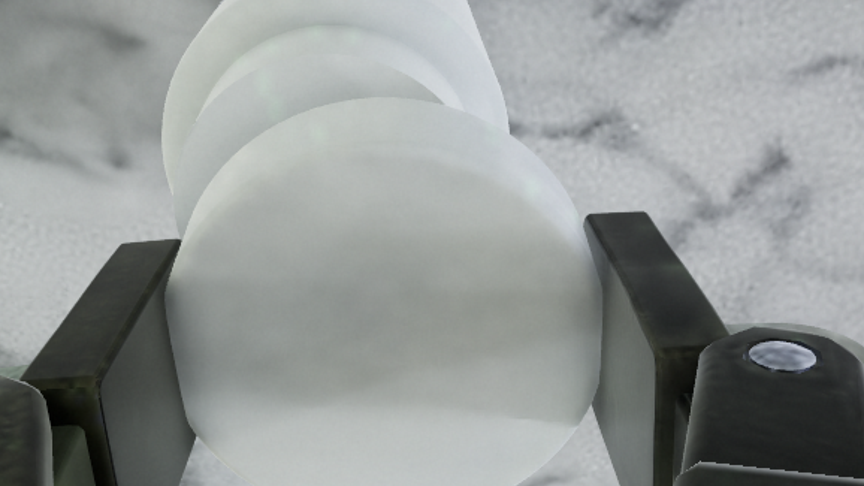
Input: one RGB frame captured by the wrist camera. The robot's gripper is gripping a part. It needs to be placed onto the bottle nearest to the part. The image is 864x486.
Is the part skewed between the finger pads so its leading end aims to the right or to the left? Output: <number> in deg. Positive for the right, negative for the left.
0
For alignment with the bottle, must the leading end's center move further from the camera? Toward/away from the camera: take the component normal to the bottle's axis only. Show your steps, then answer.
Leading end at (386, 291), bottle at (330, 208)
Gap along the axis ≈ 20.3 mm
Pushed straight on, it lands at (385, 224)
Its miss has a component of 14.0 px further from the camera
Scale that way ≈ 7.09 px/mm
Offset = 14.0 / 7.09 = 2.0 mm
Answer: no
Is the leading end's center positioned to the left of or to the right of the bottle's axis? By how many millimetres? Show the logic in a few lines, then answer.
Leading end at (386, 291), bottle at (330, 208)
Gap along the axis ≈ 20.3 mm
Pushed straight on, it lands at (385, 224)
Its miss has a component of 55.6 px to the right
Scale that way ≈ 7.62 px/mm
Offset = 55.6 / 7.62 = 7.3 mm
Answer: 7.3 mm right
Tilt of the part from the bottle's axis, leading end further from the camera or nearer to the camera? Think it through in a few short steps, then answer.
If it were straight, the part would be seen about 25° from end-on
It's seen about 29° from end-on
Its rear end leans 29 - 25 = 4° further from the camera, so its leading end points nearer to the camera
Answer: nearer
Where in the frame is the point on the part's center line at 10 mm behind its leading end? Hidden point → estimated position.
(385, 337)
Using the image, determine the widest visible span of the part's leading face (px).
410
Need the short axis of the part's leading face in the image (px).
356
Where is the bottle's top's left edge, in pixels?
(172, 200)
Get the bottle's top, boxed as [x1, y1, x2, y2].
[172, 52, 486, 344]
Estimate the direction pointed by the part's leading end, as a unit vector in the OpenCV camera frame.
[-0.02, -0.48, 0.88]
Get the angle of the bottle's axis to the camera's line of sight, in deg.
21
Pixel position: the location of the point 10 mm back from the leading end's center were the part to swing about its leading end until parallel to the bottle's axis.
(387, 331)
